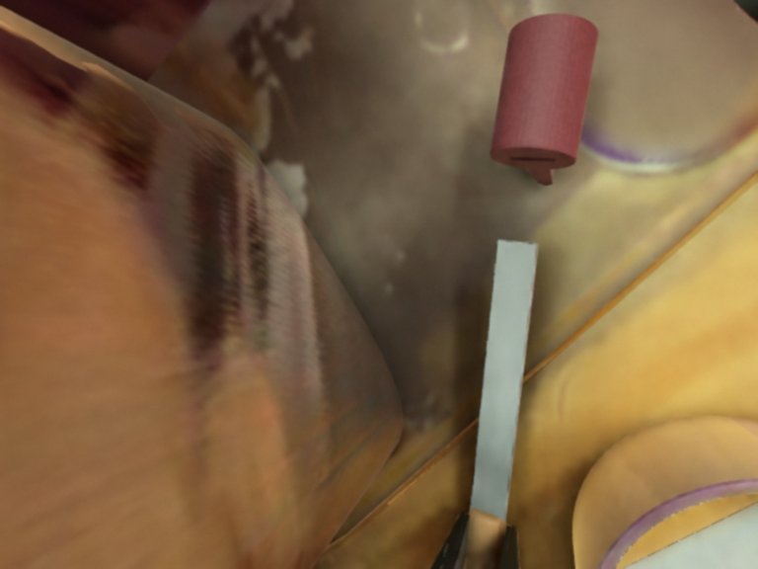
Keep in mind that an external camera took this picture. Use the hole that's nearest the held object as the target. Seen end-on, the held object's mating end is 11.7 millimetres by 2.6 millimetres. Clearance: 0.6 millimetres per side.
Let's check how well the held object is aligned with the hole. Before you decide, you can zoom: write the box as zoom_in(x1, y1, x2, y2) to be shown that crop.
zoom_in(460, 120, 710, 370)
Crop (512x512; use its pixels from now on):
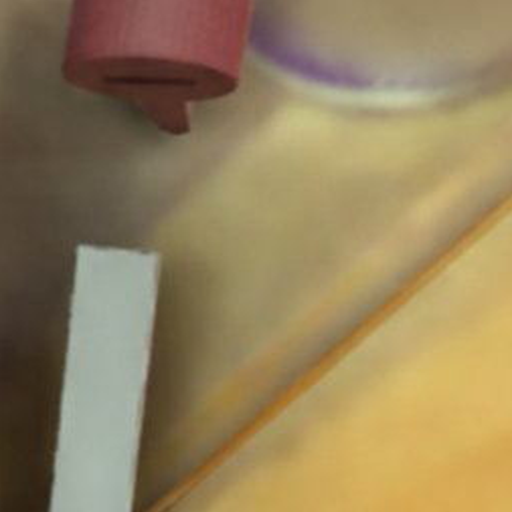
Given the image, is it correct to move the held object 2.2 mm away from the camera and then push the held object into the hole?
No. Swing the held object's tail end 3° left and 9° toward the camera, pivoting on its leading end. Turn it 2° clockwise, as seen from its tail end. Then make that move, and guide it straight in.
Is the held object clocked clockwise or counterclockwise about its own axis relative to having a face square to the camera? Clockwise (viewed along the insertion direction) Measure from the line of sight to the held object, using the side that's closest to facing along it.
Counterclockwise
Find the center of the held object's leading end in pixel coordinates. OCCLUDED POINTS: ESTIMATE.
(118, 248)
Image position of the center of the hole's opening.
(147, 81)
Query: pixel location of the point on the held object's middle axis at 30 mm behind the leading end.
(96, 448)
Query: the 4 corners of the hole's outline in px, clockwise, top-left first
(99, 76), (193, 79), (195, 86), (104, 83)
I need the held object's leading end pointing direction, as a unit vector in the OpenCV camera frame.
[0.06, -0.98, -0.19]
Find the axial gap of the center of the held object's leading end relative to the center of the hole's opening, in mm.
24.6 mm
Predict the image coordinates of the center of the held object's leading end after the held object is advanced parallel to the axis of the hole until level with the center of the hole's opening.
(147, 77)
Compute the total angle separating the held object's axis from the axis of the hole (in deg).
9°
